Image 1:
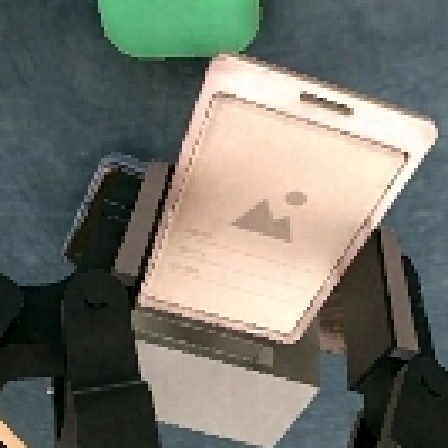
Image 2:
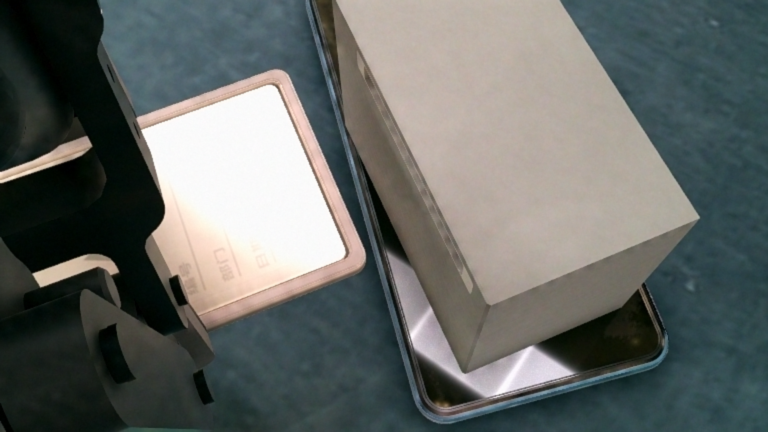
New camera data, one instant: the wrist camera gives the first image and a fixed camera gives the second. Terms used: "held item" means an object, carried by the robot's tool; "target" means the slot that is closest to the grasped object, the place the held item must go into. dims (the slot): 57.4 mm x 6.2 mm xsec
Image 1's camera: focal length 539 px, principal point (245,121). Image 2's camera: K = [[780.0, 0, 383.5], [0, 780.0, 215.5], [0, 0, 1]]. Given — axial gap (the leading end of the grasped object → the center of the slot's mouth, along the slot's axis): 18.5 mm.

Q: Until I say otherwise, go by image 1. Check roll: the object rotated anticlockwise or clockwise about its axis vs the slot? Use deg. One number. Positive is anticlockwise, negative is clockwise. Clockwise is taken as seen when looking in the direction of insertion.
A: 1
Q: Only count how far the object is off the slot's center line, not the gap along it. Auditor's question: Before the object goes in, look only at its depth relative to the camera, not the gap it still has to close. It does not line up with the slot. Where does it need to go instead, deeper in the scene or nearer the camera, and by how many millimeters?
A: Deeper in the scene, 2.2 mm
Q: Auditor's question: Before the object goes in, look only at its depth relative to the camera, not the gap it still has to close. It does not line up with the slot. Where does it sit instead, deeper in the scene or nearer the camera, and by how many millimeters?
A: Nearer the camera, 2.2 mm
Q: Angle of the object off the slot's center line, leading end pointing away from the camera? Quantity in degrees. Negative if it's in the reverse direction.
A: -1
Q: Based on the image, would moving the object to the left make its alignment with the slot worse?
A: No
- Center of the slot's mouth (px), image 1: (183,333)
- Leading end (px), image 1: (214,318)
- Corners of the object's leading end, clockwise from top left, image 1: (135,291), (292,333), (292,345), (132,303)
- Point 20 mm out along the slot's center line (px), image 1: (197,300)
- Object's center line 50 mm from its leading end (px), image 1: (266,216)
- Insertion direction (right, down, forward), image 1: [-0.31, 0.76, 0.57]
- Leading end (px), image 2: (325,161)
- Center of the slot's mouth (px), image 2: (410,165)
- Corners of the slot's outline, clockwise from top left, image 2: (363,64), (463,266), (461,276), (364,78)
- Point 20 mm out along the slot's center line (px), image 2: (331,195)
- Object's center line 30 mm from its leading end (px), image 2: (201,208)
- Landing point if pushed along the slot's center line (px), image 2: (399,134)
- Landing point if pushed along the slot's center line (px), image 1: (199,348)
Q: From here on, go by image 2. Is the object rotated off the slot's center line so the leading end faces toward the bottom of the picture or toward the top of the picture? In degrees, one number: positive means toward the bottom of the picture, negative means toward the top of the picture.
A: 0
